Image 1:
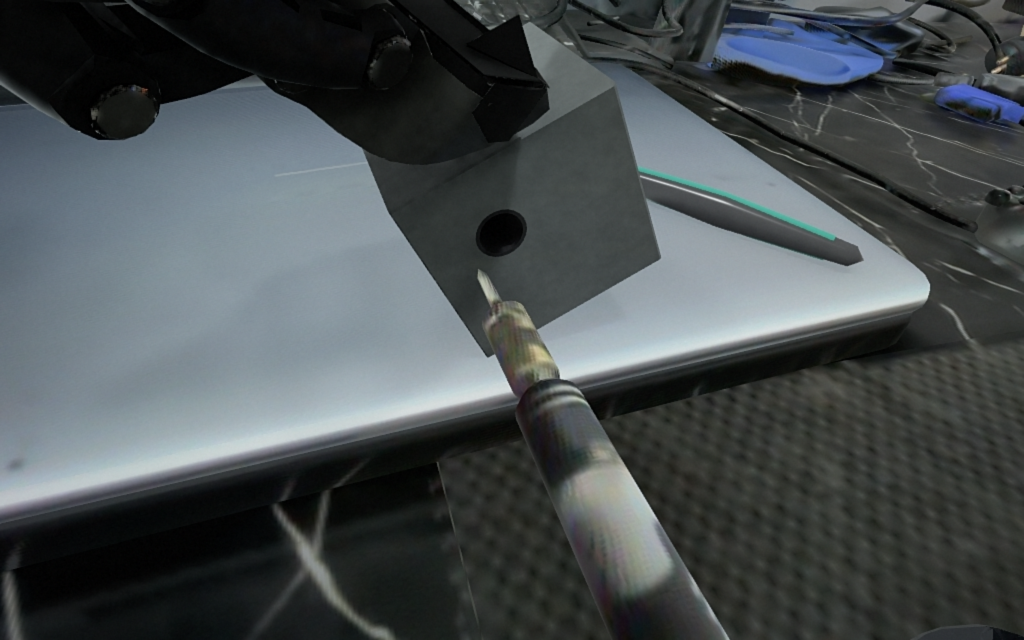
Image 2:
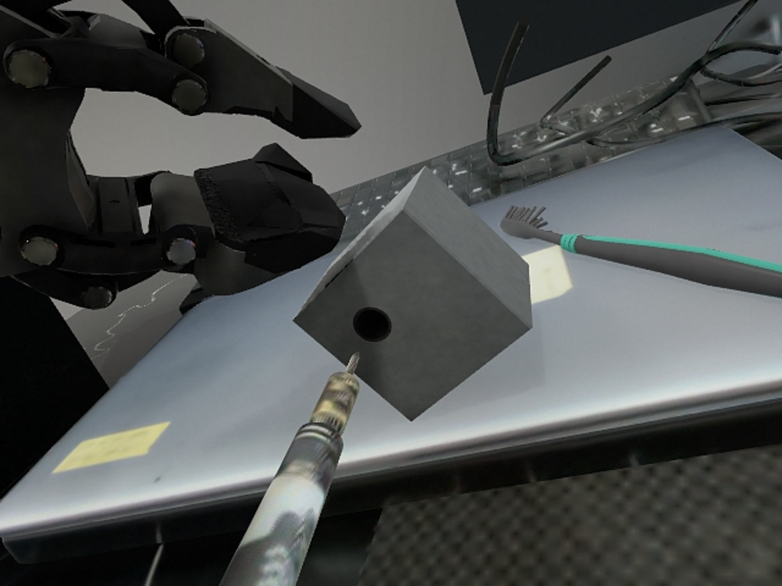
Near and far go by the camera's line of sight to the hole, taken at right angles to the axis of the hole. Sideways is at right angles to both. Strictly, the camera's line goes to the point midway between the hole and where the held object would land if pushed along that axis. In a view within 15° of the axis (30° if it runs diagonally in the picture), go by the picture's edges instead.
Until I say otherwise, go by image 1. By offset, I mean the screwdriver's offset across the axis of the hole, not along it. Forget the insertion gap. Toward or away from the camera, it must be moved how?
Toward the camera
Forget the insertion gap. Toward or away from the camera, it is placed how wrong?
Too far away from the camera
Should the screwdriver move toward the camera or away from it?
toward
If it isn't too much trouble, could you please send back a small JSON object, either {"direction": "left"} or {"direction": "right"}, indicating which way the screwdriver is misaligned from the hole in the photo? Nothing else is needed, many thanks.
{"direction": "left"}
